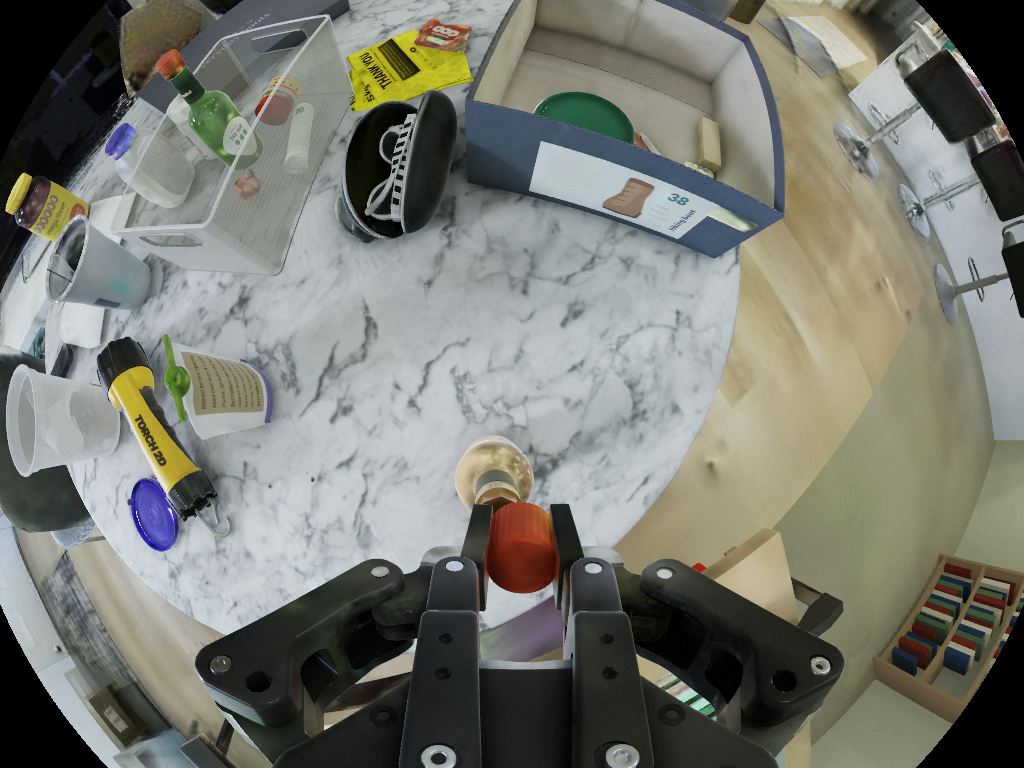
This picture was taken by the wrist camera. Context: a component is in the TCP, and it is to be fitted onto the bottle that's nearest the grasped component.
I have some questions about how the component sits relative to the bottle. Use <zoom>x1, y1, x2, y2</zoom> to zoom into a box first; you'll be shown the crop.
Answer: <zoom>440, 470, 590, 620</zoom>
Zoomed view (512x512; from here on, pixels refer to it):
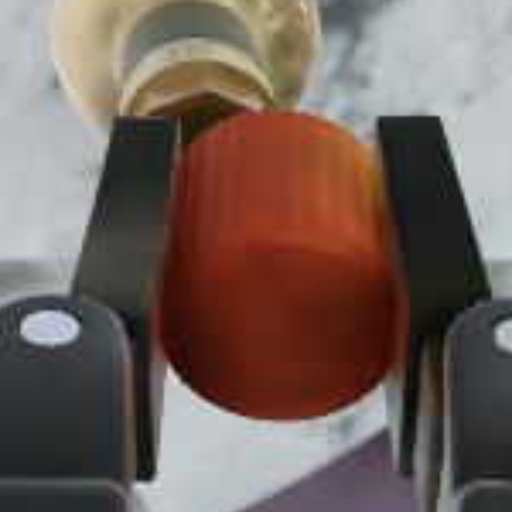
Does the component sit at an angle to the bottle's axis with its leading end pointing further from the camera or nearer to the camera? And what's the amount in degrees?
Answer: Nearer, 13°
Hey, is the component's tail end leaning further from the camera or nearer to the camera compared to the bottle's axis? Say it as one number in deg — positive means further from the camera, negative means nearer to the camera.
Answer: 13
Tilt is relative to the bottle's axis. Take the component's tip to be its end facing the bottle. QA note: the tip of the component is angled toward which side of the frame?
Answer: Right
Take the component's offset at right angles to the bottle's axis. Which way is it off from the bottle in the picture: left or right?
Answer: Right
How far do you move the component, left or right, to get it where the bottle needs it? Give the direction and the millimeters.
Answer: 7.0 mm left
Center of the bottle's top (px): [205, 169]
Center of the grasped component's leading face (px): [280, 204]
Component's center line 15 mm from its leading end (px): [279, 285]
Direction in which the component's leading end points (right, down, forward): [0.03, -0.17, 0.98]
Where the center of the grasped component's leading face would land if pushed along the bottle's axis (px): [266, 163]
